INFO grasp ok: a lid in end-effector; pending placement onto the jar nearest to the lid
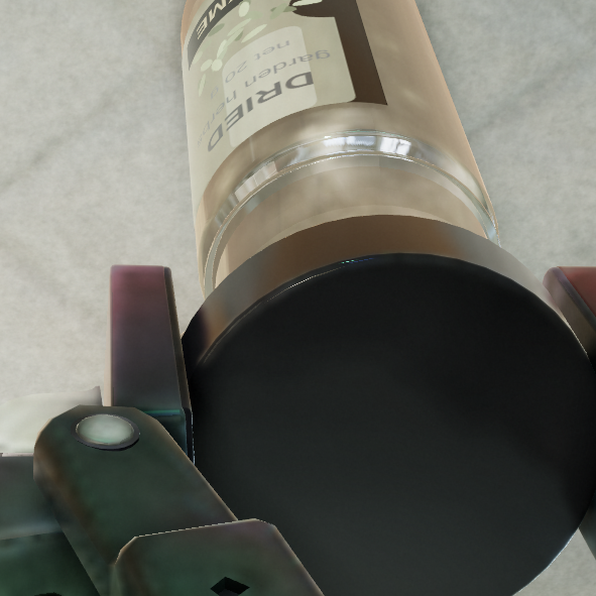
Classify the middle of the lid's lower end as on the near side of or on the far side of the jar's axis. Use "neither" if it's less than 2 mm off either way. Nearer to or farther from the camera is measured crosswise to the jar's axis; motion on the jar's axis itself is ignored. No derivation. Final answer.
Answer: near side

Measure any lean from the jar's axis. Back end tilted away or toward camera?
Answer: toward

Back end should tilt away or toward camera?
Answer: away
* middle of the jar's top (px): [362, 327]
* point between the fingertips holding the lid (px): [348, 336]
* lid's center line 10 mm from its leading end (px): [387, 455]
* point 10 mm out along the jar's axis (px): [374, 377]
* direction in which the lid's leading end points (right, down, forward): [-0.03, -0.37, 0.93]
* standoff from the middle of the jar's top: 28.4 mm
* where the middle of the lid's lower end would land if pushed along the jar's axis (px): [339, 256]
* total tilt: 12°
